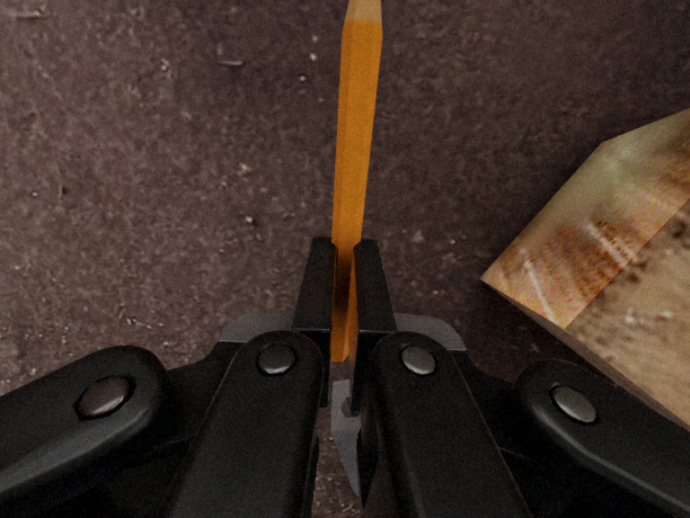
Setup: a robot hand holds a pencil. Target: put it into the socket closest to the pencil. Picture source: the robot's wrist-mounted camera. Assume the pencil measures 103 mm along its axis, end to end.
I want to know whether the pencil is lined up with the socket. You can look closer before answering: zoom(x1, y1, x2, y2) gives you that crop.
zoom(230, 290, 430, 490)
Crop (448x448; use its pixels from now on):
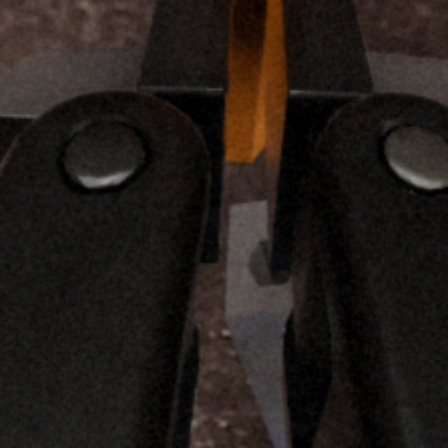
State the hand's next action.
Swing the pencil's back end 15° left and 4° to the far side, pivoting on its leading end. Shift the pencil 2.5 mm to the far side. Then guide it straight in.
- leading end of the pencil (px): [239, 143]
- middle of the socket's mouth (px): [273, 261]
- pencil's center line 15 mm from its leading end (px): [245, 68]
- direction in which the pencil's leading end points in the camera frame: [-0.07, 0.87, 0.49]
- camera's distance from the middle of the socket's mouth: 12.9 cm
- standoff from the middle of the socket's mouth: 32.7 mm
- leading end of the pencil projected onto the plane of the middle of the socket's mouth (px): [278, 272]
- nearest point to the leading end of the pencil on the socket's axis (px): [233, 133]
